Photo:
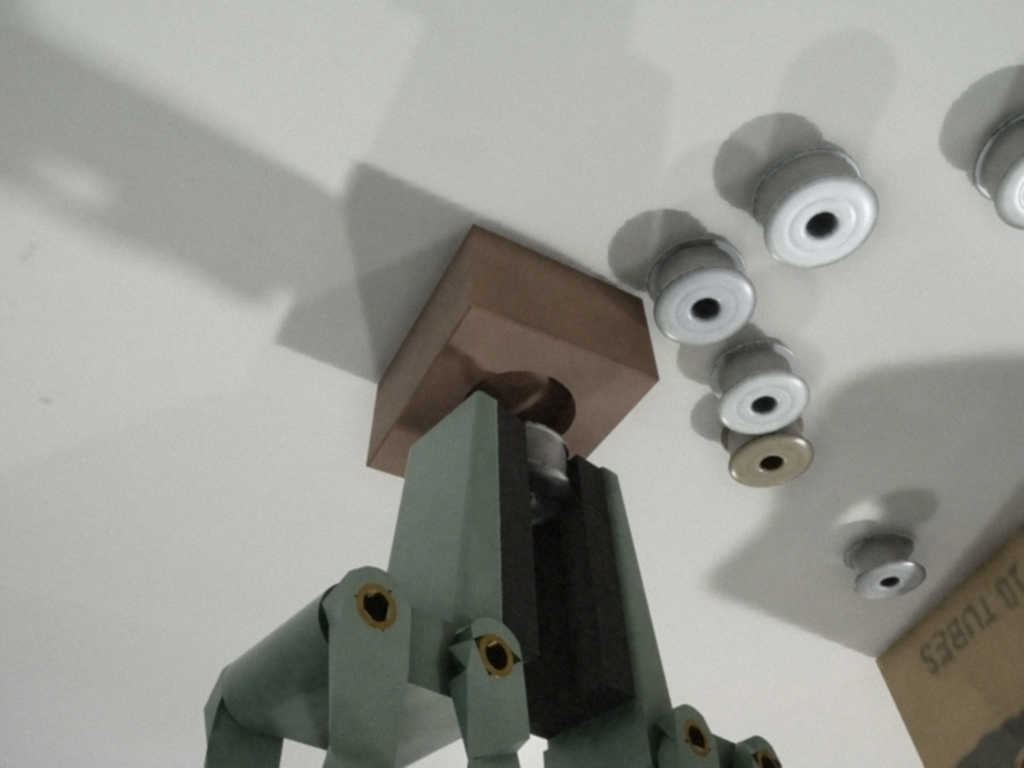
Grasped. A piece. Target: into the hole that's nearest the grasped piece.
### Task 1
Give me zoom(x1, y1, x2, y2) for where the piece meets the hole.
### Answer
zoom(370, 320, 610, 560)
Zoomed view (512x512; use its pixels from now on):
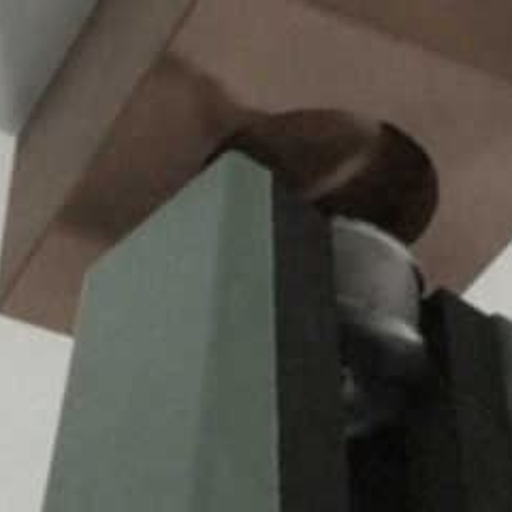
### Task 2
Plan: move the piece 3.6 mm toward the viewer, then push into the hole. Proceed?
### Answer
Yes. It's already straight, so go ahead.
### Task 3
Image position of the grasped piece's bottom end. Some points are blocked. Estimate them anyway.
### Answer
[311, 284]
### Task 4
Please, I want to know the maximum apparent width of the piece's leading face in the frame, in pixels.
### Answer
223
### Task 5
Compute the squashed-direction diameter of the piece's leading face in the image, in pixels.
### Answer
146
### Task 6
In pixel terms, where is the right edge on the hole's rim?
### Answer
[439, 193]
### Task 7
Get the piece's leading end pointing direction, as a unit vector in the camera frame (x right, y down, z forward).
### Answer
[-0.02, -0.70, 0.71]
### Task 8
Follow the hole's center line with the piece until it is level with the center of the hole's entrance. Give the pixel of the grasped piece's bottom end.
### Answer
[310, 221]
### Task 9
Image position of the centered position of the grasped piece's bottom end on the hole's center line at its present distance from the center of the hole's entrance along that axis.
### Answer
[319, 260]
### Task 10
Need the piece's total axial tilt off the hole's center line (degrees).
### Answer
0
